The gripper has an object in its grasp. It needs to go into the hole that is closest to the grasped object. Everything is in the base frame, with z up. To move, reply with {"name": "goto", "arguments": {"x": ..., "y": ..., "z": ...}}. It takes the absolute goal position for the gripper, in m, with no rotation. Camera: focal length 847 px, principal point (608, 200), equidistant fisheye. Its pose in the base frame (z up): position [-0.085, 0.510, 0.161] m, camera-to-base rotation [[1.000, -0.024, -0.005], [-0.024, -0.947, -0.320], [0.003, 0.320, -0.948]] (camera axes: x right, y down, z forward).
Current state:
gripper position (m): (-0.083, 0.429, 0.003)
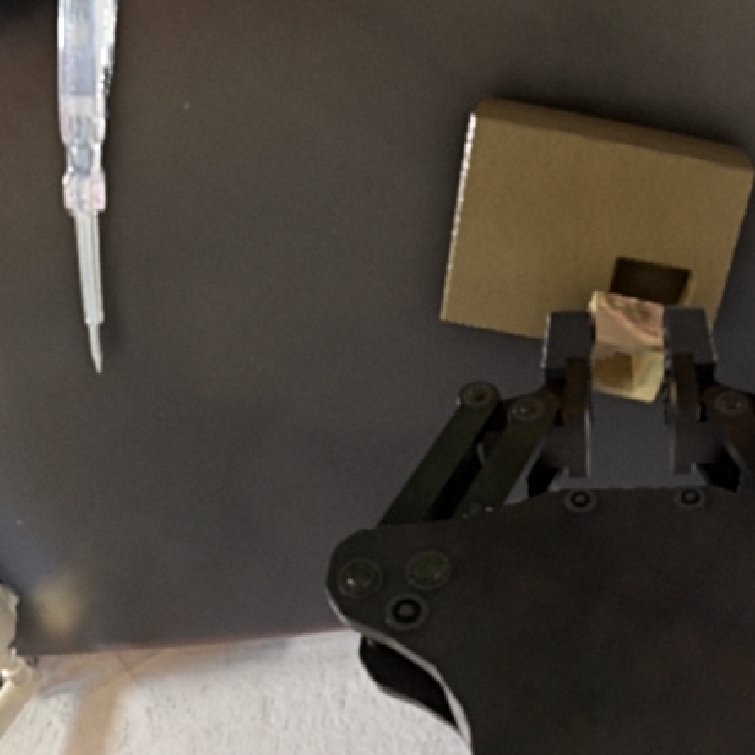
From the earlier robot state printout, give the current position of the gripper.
(-0.083, 0.429, 0.003)
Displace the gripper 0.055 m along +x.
{"name": "goto", "arguments": {"x": -0.028, "y": 0.429, "z": 0.003}}
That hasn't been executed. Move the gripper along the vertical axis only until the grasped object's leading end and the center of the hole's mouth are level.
{"name": "goto", "arguments": {"x": -0.083, "y": 0.429, "z": -0.010}}
